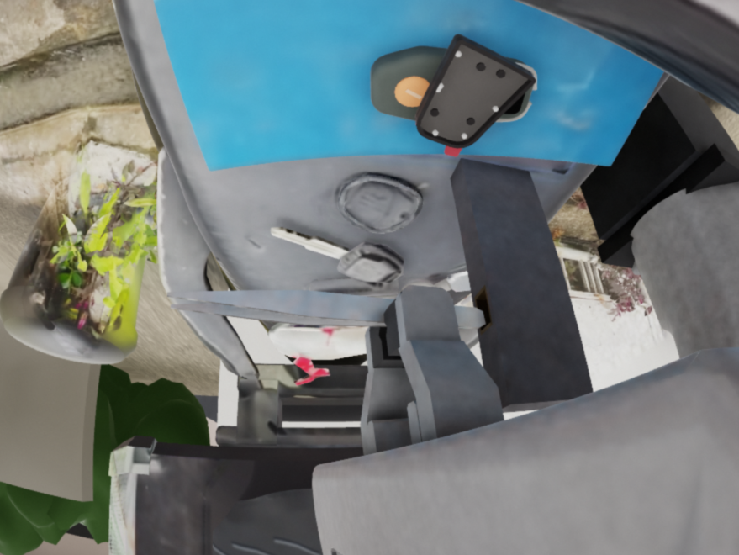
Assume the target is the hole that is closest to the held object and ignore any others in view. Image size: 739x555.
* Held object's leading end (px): (483, 318)
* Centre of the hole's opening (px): (483, 310)
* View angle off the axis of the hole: 64°
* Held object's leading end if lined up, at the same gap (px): (477, 309)
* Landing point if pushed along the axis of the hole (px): (488, 318)

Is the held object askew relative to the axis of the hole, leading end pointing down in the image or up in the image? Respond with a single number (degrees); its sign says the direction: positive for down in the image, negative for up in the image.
1

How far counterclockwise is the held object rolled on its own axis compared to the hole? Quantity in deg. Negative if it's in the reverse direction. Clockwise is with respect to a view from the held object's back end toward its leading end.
-2

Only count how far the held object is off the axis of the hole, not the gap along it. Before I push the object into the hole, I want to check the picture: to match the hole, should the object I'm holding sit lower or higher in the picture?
higher

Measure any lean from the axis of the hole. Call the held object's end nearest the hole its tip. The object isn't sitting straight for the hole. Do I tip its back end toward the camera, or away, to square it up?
Away

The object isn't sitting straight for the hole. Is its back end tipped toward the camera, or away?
Toward

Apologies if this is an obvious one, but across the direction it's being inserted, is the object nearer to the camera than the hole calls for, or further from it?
nearer

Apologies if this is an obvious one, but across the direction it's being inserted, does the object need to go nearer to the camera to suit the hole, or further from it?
further

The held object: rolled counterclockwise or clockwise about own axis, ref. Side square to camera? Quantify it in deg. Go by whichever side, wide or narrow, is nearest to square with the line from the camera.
25° counterclockwise
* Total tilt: 10°
